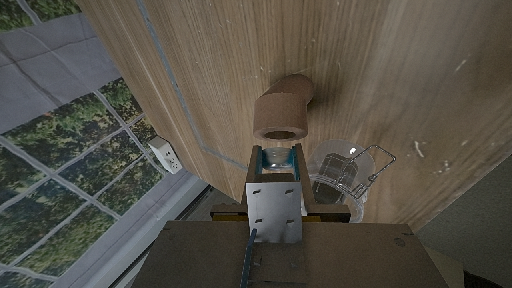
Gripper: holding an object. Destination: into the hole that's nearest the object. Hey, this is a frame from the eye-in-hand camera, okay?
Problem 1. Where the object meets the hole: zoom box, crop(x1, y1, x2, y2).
crop(240, 110, 340, 210)
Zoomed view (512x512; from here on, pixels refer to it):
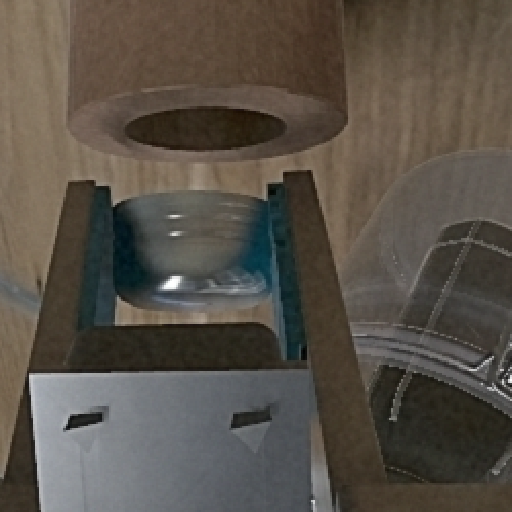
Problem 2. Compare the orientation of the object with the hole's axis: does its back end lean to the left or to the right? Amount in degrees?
right, 1°
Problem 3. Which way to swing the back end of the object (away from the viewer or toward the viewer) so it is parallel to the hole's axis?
away
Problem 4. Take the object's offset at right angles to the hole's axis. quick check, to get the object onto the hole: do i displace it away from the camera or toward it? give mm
away from the camera, 3.6 mm
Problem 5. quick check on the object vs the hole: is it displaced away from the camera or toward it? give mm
toward the camera, 3.6 mm
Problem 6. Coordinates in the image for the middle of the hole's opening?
(204, 130)
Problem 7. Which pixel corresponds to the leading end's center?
(191, 209)
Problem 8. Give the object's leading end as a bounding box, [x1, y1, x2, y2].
[112, 190, 272, 226]
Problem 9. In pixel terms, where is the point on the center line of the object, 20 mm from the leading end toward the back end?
(193, 304)
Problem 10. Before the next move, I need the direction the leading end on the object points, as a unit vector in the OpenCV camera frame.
[0.01, -0.97, 0.26]
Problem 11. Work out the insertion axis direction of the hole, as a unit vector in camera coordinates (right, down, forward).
[0.02, -0.97, 0.22]
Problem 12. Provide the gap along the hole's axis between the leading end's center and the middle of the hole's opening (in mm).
18.3 mm
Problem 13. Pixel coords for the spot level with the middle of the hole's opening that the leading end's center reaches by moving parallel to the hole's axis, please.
(190, 126)
